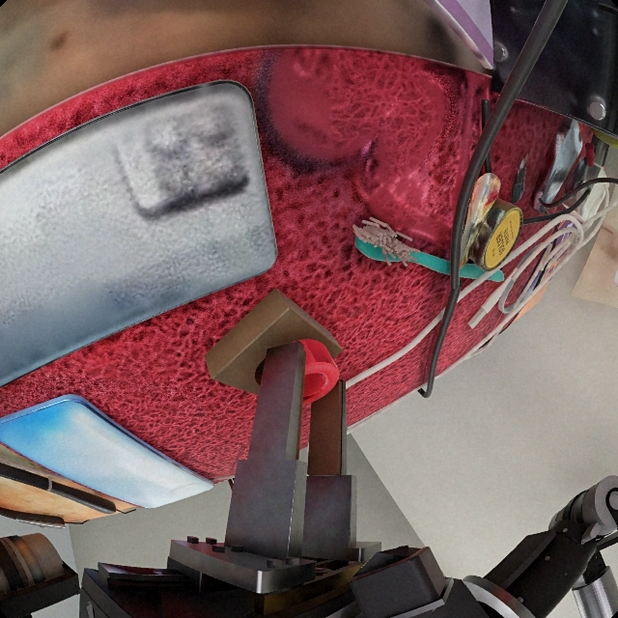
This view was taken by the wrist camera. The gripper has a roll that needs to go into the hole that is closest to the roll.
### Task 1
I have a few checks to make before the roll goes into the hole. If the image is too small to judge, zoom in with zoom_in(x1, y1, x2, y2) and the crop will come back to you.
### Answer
zoom_in(210, 300, 350, 440)
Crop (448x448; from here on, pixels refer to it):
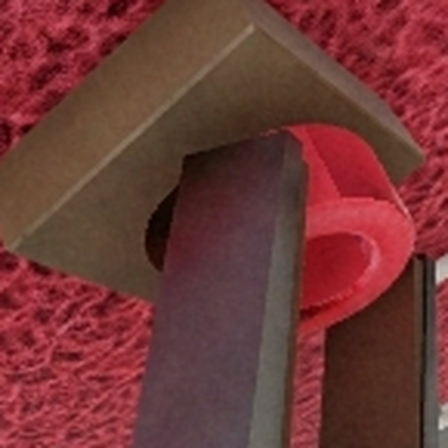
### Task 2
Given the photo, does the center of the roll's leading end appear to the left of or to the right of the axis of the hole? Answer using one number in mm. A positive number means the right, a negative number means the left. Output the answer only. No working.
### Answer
6.1
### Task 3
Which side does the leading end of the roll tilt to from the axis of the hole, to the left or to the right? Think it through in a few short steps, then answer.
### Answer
Leading end at [279, 197]
10 mm back along its center line: [302, 247]
If it were straight, that would be at [308, 246]
The difference has a component of 5.2 px to the left
At about 6.98 px/mm, that's 5.2 / 6.98 = 0.7 mm
Its rear end leans asin(0.7 / 10) = 4° that way, so its leading end points to the right
Final answer: right
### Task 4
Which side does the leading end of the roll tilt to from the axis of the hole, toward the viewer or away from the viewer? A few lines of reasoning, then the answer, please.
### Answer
Leading end at [279, 197]
10 mm back along its center line: [302, 247]
If it were straight, that would be at [308, 246]
The difference has a component of 2.0 px toward the viewer
At about 3.51 px/mm, that's 2.0 / 3.51 = 0.6 mm
Its rear end leans asin(0.6 / 10) = 3° that way, so its leading end points away from the viewer
Final answer: away
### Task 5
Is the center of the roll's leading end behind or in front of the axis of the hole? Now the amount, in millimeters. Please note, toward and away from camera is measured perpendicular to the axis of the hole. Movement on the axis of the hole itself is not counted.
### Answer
1.9 mm in front
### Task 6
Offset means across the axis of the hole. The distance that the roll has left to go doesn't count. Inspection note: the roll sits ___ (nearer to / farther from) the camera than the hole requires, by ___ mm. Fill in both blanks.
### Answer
Nearer to, 1.9 mm
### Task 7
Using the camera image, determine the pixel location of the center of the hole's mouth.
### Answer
[243, 215]
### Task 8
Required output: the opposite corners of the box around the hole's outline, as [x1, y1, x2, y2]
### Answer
[145, 140, 336, 281]
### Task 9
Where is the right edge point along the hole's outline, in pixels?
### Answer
[334, 165]
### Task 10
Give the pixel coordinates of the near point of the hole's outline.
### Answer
[210, 161]
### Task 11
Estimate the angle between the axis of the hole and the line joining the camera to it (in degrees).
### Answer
56
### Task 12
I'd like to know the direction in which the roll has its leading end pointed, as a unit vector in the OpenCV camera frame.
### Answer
[-0.36, -0.61, 0.71]
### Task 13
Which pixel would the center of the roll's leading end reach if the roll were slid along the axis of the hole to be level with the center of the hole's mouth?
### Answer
[275, 189]
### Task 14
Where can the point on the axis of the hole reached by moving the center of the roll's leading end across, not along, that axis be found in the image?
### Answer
[247, 222]
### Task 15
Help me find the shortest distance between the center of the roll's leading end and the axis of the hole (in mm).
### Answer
6.4
